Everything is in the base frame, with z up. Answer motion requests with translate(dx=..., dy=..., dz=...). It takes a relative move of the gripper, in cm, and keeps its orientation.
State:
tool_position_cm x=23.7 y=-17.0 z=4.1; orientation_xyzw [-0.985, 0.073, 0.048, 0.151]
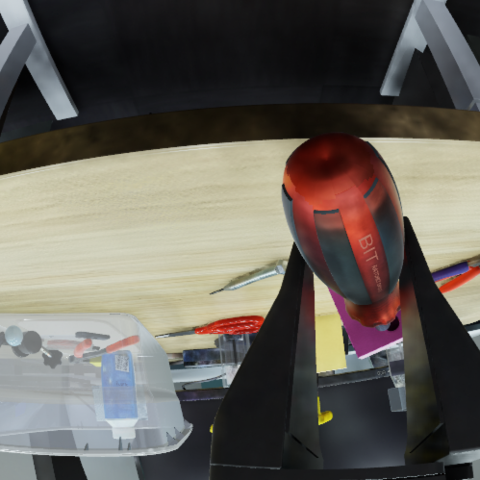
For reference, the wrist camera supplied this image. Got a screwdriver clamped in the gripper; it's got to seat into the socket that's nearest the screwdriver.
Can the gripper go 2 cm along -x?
translate(dx=-2.0, dy=0.0, dz=0.0)
